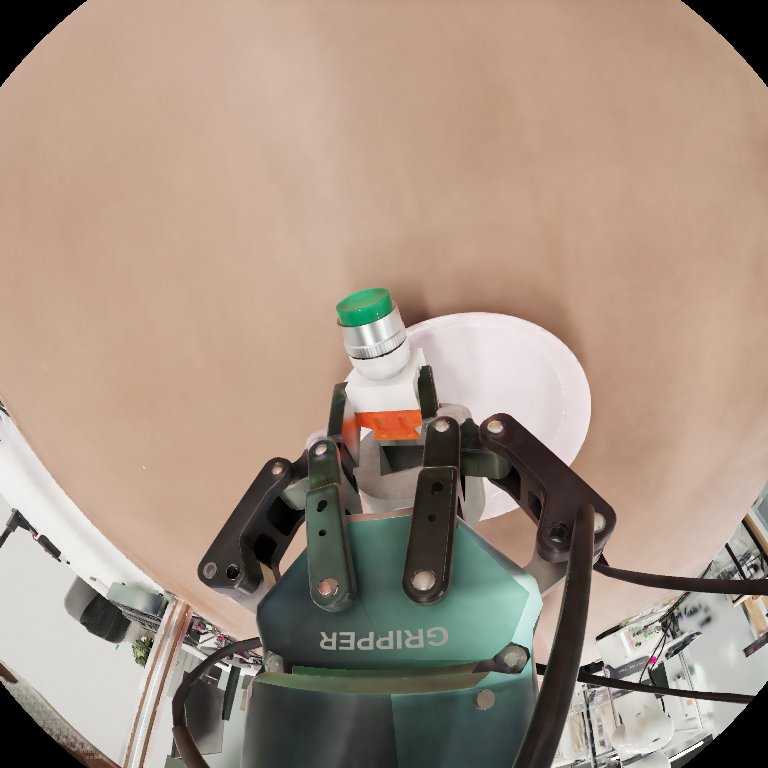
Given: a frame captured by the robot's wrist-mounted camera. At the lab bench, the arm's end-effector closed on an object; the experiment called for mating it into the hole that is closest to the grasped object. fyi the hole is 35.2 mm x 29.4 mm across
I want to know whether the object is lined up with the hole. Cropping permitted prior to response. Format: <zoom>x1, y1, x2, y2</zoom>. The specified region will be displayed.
<zoom>230, 200, 540, 510</zoom>
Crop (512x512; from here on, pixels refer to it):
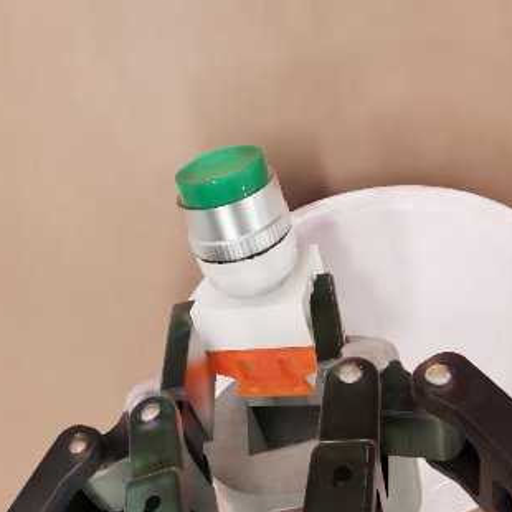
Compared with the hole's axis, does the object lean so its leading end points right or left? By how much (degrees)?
0 deg
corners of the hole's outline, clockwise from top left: [246, 397], [343, 370], [360, 427], [248, 456]
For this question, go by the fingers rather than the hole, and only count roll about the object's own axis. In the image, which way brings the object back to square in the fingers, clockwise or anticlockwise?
anticlockwise
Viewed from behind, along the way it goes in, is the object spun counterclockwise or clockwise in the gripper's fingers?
clockwise
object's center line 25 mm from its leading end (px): [276, 337]
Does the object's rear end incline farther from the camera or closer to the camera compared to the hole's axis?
closer
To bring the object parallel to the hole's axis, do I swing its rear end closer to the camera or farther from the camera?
farther
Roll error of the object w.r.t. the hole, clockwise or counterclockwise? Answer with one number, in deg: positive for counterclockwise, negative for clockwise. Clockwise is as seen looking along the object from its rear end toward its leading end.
-18
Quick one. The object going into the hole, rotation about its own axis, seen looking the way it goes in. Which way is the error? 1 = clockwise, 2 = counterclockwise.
1
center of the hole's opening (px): [299, 411]
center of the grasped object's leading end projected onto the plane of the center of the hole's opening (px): [297, 402]
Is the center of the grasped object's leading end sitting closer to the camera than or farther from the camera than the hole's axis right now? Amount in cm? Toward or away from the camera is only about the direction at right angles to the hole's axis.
0.48 cm farther
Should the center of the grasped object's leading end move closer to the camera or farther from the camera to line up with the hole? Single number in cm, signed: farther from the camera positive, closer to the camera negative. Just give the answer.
-0.48
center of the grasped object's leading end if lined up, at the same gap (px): [296, 403]
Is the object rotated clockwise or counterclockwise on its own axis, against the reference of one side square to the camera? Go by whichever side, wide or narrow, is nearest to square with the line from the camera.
clockwise
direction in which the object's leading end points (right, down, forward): [0.27, 0.78, 0.56]
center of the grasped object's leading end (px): [295, 394]
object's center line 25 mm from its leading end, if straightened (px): [274, 333]
